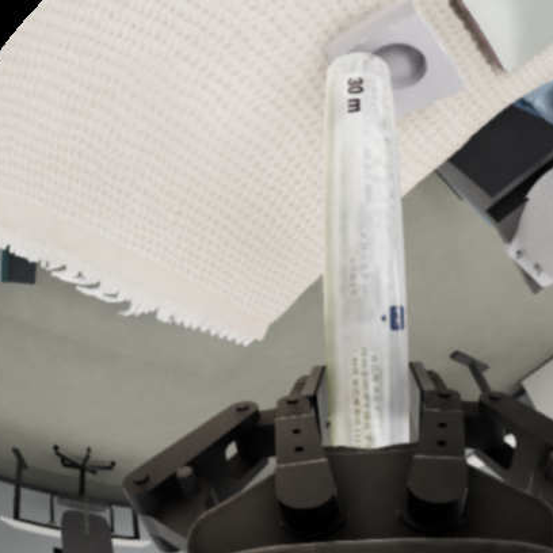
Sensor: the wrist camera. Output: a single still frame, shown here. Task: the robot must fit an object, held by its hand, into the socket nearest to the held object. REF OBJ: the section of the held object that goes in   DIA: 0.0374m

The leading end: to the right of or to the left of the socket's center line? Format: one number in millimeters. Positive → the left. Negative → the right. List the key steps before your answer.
Leading end at [358, 72], socket at [396, 67]
Gap along the axis ≈ 10.5 mm
Pushed straight in, it lands at [357, 63]
Its miss has a component of 38.3 px to the left
Scale that way ≈ 1.62 px/mm
Offset = 38.3 / 1.62 = 23.6 mm
Answer: +23.6
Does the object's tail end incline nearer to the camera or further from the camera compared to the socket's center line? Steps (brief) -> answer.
Leading end at [358, 72]
50 mm back along its center line: [359, 136]
If it were straight, that would be at [361, 123]
The difference has a component of 13.6 px further from the camera
At about 1.33 px/mm, that's 13.6 / 1.33 = 10.2 mm
Its tail end leans asin(10.2 / 50) = 12° that way, so its leading end points nearer to the camera
Answer: further
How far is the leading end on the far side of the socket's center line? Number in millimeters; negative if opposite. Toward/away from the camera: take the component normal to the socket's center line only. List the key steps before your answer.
Leading end at [358, 72], socket at [396, 67]
Gap along the axis ≈ 10.5 mm
Pushed straight in, it lands at [357, 63]
Its miss has a component of 7.6 px nearer to the camera
Scale that way ≈ 1.22 px/mm
Offset = 7.6 / 1.22 = 6.2 mm
Answer: -6.2
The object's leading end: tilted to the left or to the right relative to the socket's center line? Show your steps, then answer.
Leading end at [358, 72]
50 mm back along its center line: [359, 136]
If it were straight, that would be at [361, 123]
The difference has a component of 3.8 px to the left
At about 1.94 px/mm, that's 3.8 / 1.94 = 2.0 mm
Its tail end leans asin(2.0 / 50) = 2° that way, so its leading end points to the right
Answer: right
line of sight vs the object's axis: 45°
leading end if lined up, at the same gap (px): [398, 75]
